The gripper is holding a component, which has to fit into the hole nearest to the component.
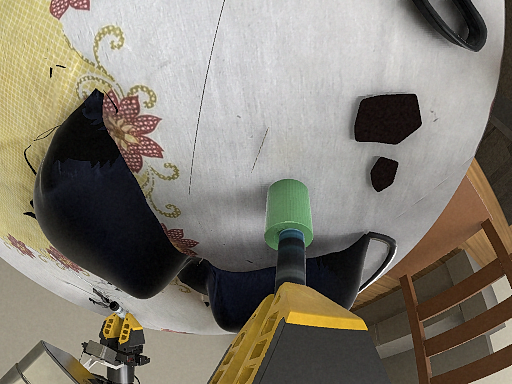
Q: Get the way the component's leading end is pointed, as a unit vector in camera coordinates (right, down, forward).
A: [0.10, -0.67, 0.73]
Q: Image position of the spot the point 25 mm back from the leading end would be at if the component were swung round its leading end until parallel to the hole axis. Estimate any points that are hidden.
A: [292, 272]
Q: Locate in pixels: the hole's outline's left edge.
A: [273, 238]
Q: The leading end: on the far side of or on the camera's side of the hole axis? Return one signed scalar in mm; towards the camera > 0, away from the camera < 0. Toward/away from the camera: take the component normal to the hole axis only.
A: 4.9
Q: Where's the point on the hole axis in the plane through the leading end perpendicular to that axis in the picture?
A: [288, 241]
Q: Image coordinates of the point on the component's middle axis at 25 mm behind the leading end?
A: [290, 273]
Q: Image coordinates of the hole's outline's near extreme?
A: [288, 228]
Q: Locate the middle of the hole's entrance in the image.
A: [288, 238]
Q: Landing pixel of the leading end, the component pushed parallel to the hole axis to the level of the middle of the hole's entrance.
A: [291, 233]
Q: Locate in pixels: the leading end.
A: [291, 236]
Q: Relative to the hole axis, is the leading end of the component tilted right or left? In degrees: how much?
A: right, 1°
